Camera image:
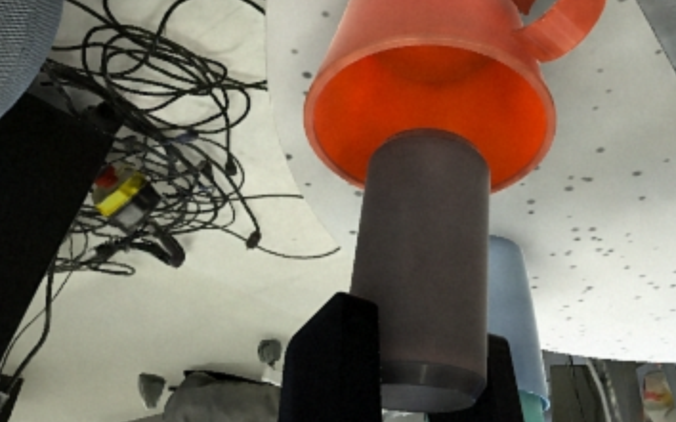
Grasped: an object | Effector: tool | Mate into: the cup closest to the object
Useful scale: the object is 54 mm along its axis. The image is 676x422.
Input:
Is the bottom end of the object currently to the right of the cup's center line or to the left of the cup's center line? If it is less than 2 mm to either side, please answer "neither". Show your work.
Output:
Leading end at (430, 158), cup at (430, 135)
Gap along the axis ≈ 5.1 mm
Pushed straight in, it lands at (430, 141)
Its miss has a component of 0.2 px left
Scale that way ≈ 4.29 px/mm
Offset = 0.2 / 4.29 = 0.0 mm
Answer: neither

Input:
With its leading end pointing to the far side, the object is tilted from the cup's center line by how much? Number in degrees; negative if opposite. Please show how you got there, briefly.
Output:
Leading end at (430, 158)
50 mm back along its center line: (412, 379)
If it were straight, that would be at (425, 373)
The difference has a component of 6.3 px to the far side
At about 1.75 px/mm, that's 6.3 / 1.75 = 3.6 mm
Its rear end leans asin(3.6 / 50) = 4° that way, so its leading end points to the near side
Answer: -4

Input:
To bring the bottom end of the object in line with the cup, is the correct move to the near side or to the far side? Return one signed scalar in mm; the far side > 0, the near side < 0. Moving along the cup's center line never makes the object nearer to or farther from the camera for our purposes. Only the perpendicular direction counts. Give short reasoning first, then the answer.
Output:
Leading end at (430, 158), cup at (430, 135)
Gap along the axis ≈ 5.1 mm
Pushed straight in, it lands at (430, 141)
Its miss has a component of 6.5 px to the far side
Scale that way ≈ 2.76 px/mm
Offset = 6.5 / 2.76 = 2.4 mm
Answer: -2.4

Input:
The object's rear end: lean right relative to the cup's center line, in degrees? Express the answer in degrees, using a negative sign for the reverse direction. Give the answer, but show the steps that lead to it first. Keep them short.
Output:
Leading end at (430, 158)
50 mm back along its center line: (412, 379)
If it were straight, that would be at (425, 373)
The difference has a component of 12.7 px left
At about 5.4 px/mm, that's 12.7 / 5.4 = 2.4 mm
Its rear end leans asin(2.4 / 50) = 3° that way, so its leading end points right
Answer: -3
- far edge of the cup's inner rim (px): (429, 200)
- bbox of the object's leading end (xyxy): [376, 126, 483, 186]
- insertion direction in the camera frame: [-0.01, -0.82, 0.57]
